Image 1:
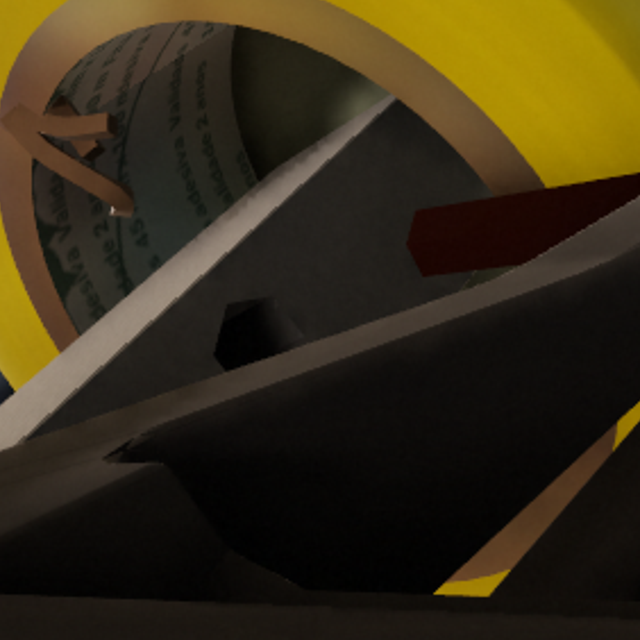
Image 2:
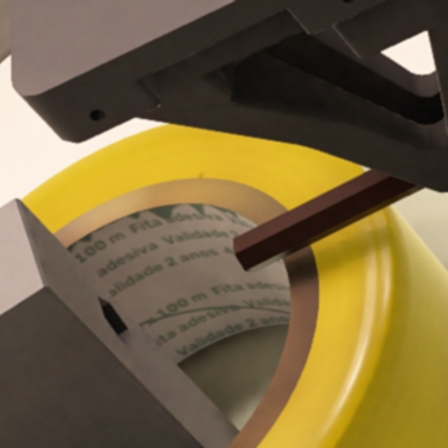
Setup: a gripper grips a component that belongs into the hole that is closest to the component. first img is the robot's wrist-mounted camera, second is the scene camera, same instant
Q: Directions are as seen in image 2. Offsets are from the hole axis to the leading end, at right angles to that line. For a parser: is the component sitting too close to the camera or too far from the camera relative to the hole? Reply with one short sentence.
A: It is too far from the camera.
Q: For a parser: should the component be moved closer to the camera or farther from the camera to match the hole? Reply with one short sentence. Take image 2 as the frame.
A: It should be moved closer to the camera.
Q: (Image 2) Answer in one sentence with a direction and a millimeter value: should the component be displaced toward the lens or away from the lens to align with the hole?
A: It should be displaced 3 mm toward the lens.
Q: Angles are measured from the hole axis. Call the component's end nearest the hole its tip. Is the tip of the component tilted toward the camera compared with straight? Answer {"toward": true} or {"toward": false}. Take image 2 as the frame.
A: {"toward": false}
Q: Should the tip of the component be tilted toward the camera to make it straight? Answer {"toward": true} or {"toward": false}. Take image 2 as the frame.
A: {"toward": true}
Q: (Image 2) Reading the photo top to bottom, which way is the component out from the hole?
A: Toward the bottom
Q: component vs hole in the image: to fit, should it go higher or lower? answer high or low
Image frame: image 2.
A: high
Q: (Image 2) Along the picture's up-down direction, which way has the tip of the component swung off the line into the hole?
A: Upward
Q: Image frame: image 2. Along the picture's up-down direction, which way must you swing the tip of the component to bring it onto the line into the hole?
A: Downward
